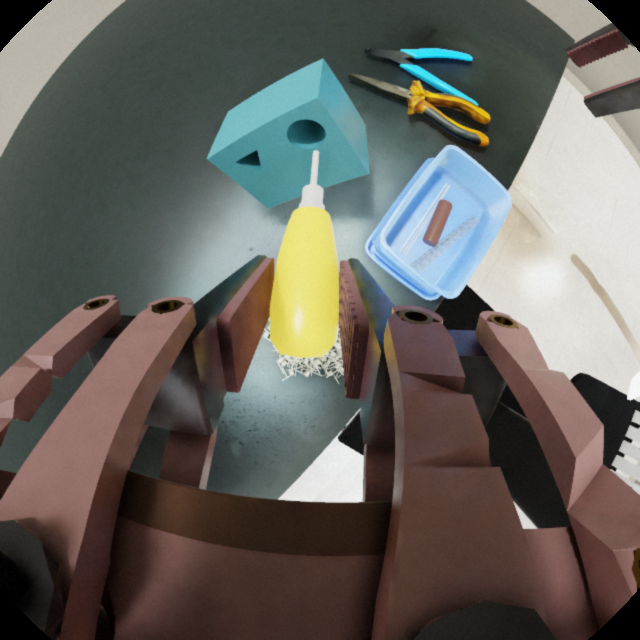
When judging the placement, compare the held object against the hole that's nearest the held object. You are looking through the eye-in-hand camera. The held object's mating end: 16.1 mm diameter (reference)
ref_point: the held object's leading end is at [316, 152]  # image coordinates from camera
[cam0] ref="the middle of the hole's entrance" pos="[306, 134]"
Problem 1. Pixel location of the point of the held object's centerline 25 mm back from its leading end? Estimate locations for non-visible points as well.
[312, 192]
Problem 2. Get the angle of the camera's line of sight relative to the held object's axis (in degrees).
46
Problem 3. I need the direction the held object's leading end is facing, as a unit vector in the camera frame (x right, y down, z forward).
[0.05, -0.98, 0.19]
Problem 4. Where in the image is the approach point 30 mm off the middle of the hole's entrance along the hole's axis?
[300, 171]
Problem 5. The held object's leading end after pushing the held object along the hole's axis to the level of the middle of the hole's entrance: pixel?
[318, 131]
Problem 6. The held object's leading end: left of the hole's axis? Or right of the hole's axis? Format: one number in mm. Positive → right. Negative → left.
6.0
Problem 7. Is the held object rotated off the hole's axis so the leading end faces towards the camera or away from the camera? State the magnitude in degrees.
5 degrees towards
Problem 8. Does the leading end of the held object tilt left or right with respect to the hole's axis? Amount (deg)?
1 degree left
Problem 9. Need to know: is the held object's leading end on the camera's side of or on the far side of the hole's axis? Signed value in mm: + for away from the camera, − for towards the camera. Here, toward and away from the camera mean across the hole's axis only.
-2.8
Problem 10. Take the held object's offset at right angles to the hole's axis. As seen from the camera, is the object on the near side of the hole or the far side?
near
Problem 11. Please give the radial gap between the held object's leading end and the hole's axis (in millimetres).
6.6
